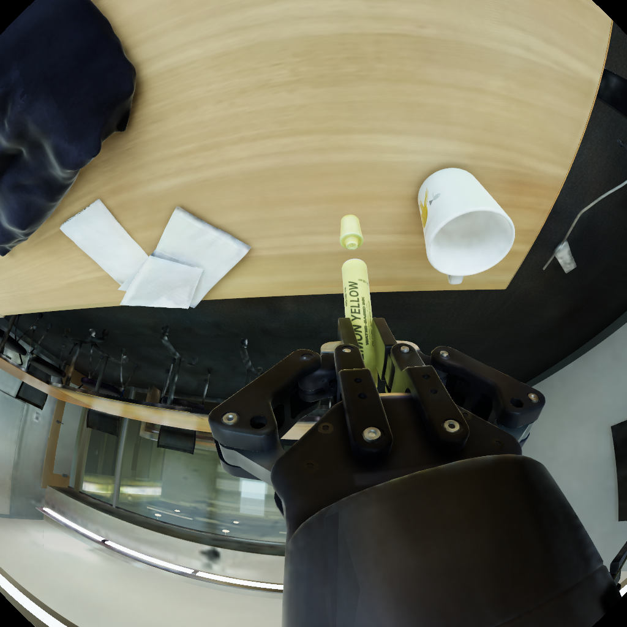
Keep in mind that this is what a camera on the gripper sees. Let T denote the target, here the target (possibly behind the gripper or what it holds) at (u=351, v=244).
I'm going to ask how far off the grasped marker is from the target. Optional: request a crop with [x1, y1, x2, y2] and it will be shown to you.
[310, 210, 410, 310]
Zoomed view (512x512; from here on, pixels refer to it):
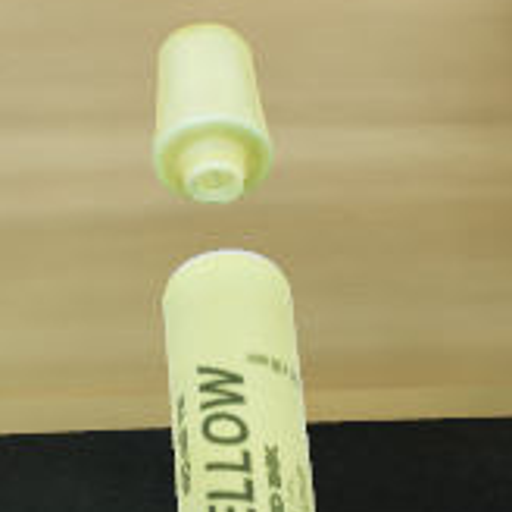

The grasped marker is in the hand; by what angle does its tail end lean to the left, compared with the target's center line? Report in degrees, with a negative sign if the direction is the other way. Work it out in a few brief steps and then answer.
Leading end at (226, 290)
30 mm back along its center line: (242, 460)
If it were straight, that would be at (237, 463)
The difference has a component of 5.3 px to the right
At about 7.57 px/mm, that's 5.3 / 7.57 = 0.7 mm
Its tail end leans asin(0.7 / 30) = 1° that way, so its leading end points to the left
Final answer: -1

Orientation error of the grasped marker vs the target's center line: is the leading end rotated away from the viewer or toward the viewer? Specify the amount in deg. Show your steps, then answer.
If it were straight, the grasped marker would be seen about 49° from end-on
It's seen about 48° from end-on
Its tail end leans 49 - 48 = 1° toward the viewer, so its leading end points away from the viewer
Final answer: Away, 1 degree

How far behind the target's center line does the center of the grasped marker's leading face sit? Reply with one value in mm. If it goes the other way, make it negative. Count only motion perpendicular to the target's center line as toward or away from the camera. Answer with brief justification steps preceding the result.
Leading end at (226, 290), target at (214, 177)
Gap along the axis ≈ 20.6 mm
Pushed straight on, it lands at (218, 188)
Its miss has a component of 11.4 px away from the viewer
Scale that way ≈ 4.65 px/mm
Offset = 11.4 / 4.65 = 2.5 mm
Final answer: 2.5
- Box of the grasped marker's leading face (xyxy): [163, 246, 288, 332]
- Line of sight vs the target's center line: 45 degrees
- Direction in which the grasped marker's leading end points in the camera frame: [0.01, -0.84, 0.55]
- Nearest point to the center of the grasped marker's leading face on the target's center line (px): (222, 279)
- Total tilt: 2 degrees
